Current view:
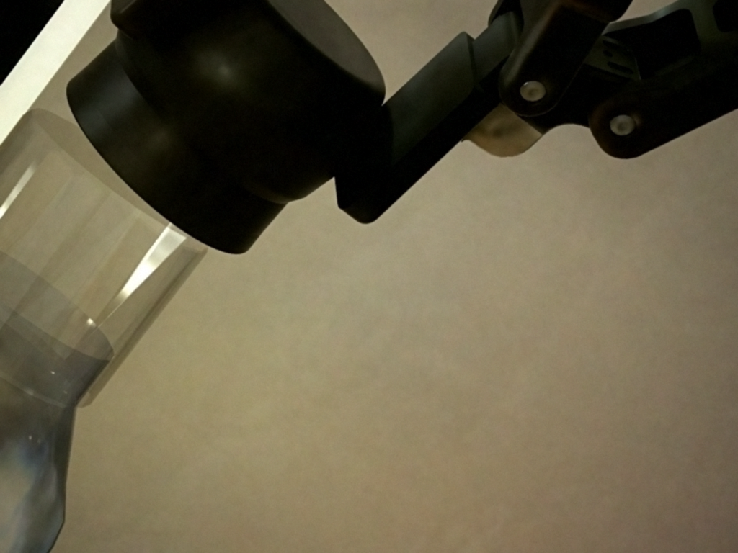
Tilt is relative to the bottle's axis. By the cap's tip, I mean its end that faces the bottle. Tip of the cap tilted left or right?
Left

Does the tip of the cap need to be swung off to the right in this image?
Yes.

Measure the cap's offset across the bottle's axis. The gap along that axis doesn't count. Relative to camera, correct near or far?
Near

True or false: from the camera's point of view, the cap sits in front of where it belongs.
False

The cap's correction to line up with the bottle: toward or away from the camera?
Toward

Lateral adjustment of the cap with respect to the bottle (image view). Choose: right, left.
Left

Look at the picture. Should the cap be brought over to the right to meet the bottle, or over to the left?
left

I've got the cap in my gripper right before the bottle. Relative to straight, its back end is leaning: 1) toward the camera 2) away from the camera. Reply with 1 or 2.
1

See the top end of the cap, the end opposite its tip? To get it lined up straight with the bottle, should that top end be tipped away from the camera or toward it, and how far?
Away from the camera, 8 degrees.
